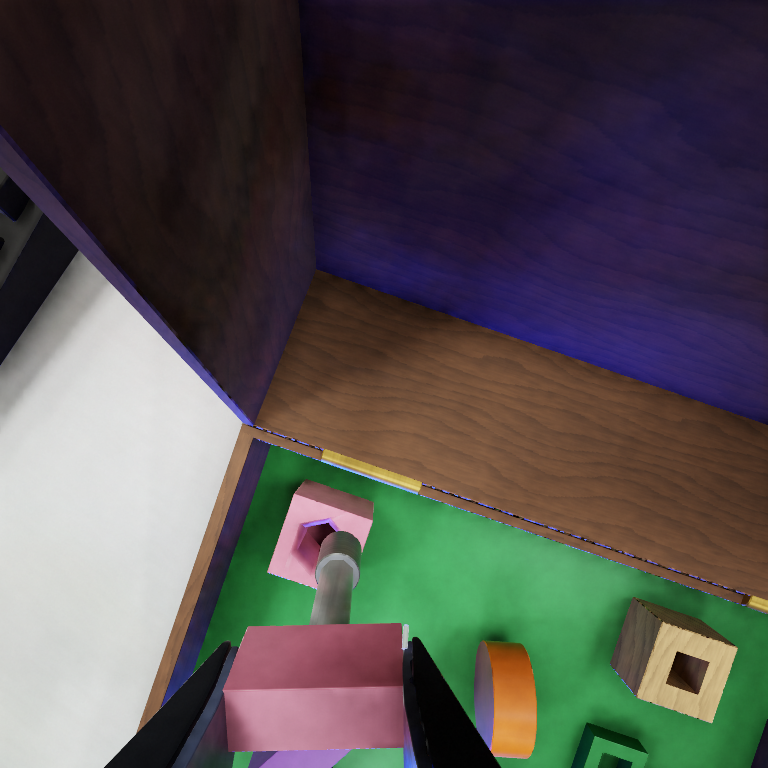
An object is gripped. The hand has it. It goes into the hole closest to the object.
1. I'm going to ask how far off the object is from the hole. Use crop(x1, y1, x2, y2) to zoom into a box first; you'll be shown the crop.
crop(250, 420, 470, 640)
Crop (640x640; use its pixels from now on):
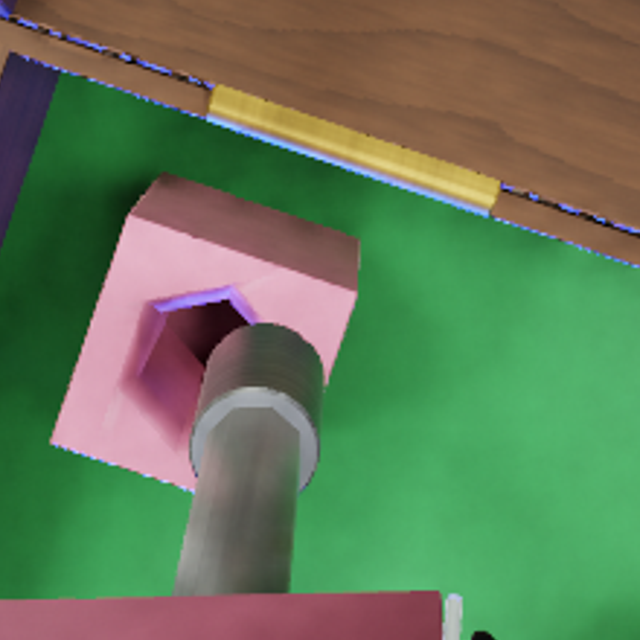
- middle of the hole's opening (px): [203, 368]
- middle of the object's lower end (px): [265, 378]
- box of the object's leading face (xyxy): [205, 321, 325, 434]
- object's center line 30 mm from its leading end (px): [238, 554]
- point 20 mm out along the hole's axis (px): [180, 433]
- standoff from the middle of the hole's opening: 18.3 mm
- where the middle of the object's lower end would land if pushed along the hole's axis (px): [277, 324]

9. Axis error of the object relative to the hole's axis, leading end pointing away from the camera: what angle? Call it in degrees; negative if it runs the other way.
-8

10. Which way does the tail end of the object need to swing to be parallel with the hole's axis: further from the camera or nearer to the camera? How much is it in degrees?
nearer, 8 degrees

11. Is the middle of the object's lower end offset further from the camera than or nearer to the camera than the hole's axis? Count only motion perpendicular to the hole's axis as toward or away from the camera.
nearer

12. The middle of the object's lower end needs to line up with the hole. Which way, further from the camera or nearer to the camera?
further

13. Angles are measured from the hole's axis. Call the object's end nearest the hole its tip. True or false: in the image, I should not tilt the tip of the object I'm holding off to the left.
True

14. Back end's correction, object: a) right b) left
b
